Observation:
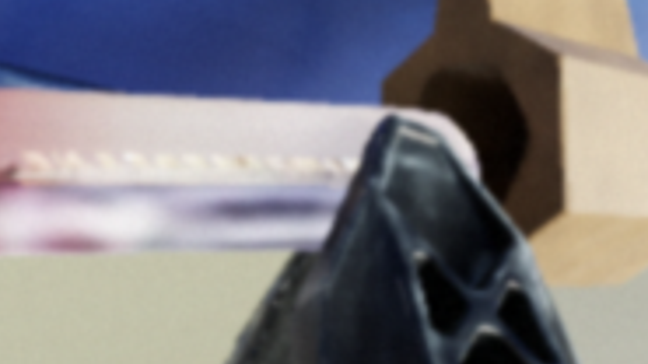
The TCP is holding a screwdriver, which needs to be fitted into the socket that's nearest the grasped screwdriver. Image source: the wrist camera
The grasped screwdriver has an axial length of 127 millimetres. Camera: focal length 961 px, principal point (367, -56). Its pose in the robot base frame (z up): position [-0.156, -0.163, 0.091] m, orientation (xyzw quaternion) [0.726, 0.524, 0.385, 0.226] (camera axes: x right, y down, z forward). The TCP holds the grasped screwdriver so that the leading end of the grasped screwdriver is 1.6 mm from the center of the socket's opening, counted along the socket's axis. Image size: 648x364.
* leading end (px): (451, 178)
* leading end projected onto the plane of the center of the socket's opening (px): (459, 179)
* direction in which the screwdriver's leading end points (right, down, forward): [0.82, 0.15, 0.56]

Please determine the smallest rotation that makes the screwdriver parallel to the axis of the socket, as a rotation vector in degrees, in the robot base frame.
[-1, 2, -8]
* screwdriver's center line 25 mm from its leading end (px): (286, 175)

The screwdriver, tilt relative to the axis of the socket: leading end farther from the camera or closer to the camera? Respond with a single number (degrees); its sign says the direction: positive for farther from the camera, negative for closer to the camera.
-7.9

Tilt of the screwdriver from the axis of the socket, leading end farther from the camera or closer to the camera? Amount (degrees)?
7.9° closer

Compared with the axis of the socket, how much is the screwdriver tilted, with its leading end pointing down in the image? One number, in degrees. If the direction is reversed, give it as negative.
-3.3

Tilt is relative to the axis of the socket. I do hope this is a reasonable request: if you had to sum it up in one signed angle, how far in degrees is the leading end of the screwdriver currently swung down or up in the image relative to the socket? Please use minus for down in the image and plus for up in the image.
+3.3°
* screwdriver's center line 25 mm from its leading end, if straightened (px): (304, 165)

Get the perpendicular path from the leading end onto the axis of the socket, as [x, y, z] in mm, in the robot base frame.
[-2.0, 2.4, -4.2]
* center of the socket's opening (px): (463, 139)

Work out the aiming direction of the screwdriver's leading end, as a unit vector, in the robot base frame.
[0.66, 0.75, 0.04]
